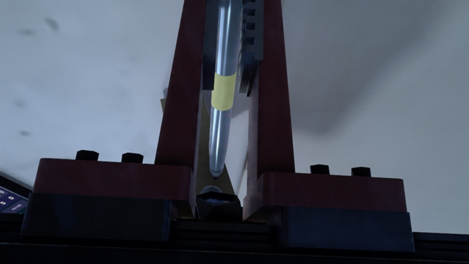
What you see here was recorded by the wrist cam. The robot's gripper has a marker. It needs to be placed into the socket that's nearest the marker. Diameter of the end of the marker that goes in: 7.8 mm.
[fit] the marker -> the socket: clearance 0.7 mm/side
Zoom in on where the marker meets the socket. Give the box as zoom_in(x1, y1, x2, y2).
zoom_in(180, 120, 280, 220)
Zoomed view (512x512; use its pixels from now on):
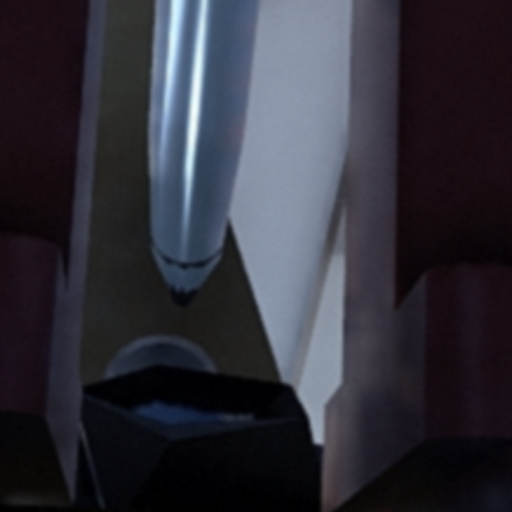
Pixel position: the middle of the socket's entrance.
(161,382)
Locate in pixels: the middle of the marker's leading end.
(182,297)
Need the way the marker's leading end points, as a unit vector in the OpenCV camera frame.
[-0.09, 0.68, 0.72]
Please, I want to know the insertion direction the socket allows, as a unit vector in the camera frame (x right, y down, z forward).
[-0.04, 0.70, 0.71]
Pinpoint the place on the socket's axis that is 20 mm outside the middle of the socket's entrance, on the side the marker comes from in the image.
(158,255)
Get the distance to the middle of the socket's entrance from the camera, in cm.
17.5 cm
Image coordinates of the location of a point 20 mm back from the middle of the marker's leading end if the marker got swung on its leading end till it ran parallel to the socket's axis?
(182,165)
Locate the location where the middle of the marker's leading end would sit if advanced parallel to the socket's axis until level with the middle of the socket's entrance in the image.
(182,315)
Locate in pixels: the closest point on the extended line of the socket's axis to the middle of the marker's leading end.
(160,364)
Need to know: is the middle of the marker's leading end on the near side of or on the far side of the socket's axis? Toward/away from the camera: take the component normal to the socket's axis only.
far side
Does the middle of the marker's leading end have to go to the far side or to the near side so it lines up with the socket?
near side
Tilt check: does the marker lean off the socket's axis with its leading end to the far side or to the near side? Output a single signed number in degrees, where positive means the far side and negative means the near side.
1
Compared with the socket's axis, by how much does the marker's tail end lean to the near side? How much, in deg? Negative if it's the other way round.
1
